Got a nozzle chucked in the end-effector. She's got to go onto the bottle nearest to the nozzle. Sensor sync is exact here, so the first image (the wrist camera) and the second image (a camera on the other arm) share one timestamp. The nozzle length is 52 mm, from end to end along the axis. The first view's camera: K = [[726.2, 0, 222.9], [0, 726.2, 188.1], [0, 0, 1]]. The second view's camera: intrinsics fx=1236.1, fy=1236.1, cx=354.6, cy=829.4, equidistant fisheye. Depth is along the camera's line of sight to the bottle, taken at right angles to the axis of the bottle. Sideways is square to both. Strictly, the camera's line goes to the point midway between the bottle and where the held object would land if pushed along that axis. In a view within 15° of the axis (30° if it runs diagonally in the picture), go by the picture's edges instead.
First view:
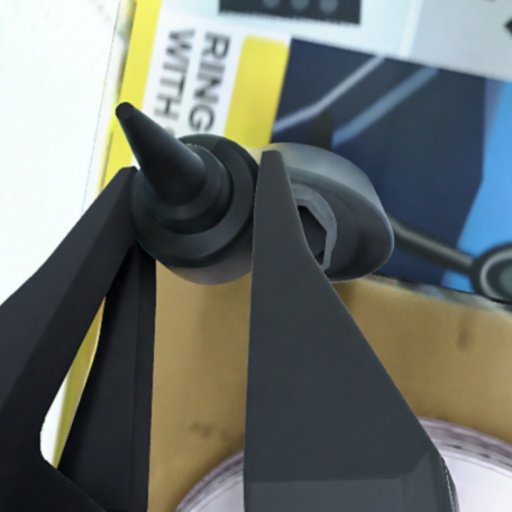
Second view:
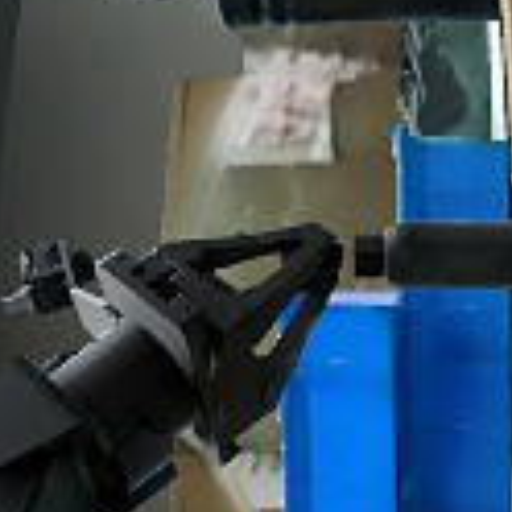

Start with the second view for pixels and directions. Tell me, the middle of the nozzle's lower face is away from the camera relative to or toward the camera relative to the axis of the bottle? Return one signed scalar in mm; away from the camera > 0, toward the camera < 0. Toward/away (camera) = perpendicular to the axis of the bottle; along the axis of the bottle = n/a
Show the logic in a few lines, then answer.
The second view: leading end at (331, 263), bottle at (354, 256)
The first view: leading end at (213, 221), bottle at (285, 242)
Let g be the gap along the axis, d the offset away from the second view's camera, and s the offset downward in the second view
s ≈ 3.3 mm
In the second view it looks 10.7 mm out along the axis: 1.0 g - 0.04 d = 10.7
In the first view it looks -15.0 mm across the axis (right is positive): -0.94 d - 0.34 s = -15.0
Solving: g = 11.3 mm, d = 14.8 mm
Answer: 14.8
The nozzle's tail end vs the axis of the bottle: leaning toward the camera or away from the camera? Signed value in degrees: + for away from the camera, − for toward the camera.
21
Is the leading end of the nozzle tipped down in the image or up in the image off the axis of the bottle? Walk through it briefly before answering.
Leading end at (331, 263)
50 mm back along its center line: (240, 236)
If it were straight, that would be at (225, 267)
The difference has a component of 31.1 px up in the image
At about 2.03 px/mm, that's 31.1 / 2.03 = 15.3 mm
Its tail end leans asin(15.3 / 50) = 18° that way, so its leading end points down in the image
Answer: Down
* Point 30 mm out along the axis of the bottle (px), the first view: (274, 277)
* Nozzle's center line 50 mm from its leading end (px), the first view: (129, 117)
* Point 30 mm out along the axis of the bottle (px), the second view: (288, 258)
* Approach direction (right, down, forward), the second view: [1.00, 0.00, -0.04]
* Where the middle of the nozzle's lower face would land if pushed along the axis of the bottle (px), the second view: (355, 263)
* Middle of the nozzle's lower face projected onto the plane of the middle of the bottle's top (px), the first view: (222, 212)
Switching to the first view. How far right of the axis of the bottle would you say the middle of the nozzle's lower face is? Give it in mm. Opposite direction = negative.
-13.8
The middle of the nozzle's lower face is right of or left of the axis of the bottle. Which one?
Left
